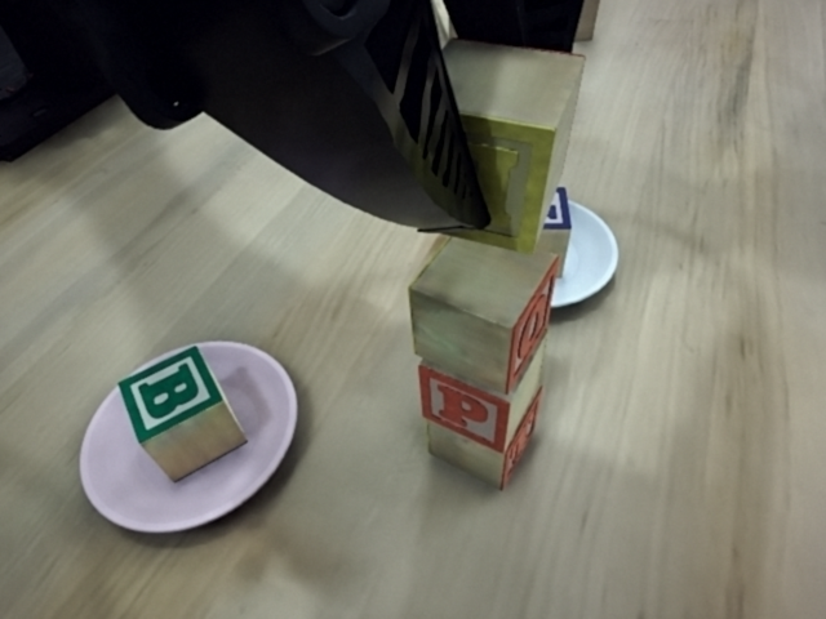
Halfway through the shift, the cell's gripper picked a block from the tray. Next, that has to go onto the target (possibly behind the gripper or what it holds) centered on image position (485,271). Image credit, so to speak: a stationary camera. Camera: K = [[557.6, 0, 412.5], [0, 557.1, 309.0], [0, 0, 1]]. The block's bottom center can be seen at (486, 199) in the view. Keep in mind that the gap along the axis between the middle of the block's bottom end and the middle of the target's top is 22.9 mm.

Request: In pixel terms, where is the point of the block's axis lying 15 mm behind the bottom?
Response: (491, 141)
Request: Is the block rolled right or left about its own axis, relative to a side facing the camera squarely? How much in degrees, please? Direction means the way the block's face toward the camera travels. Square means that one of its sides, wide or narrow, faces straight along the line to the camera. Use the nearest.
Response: 13° left
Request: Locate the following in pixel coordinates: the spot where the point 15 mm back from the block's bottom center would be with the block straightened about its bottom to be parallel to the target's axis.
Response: (488, 142)
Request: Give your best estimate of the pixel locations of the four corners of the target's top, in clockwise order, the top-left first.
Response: (459, 222), (561, 255), (515, 330), (406, 287)
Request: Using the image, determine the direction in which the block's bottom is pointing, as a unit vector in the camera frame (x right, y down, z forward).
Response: [0.03, 0.66, 0.75]
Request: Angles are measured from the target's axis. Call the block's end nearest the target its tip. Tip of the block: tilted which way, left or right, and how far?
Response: 2° to the left
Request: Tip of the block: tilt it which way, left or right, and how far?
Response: 2° to the right
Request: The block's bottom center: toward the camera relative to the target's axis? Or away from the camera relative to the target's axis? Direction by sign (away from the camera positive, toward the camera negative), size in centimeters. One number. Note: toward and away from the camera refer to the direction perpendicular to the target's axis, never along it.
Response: 0.0
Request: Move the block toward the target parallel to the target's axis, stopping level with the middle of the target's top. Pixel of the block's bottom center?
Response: (482, 270)
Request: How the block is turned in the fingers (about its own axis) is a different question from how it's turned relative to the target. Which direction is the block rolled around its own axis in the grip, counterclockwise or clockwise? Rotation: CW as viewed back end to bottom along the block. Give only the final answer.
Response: counterclockwise
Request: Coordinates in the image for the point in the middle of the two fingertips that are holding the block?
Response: (520, 171)
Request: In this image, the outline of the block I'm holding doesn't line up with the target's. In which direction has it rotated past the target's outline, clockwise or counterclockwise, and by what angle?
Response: Counterclockwise, 10°.
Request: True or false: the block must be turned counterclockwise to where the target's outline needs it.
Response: False
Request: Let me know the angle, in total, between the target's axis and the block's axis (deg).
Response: 2
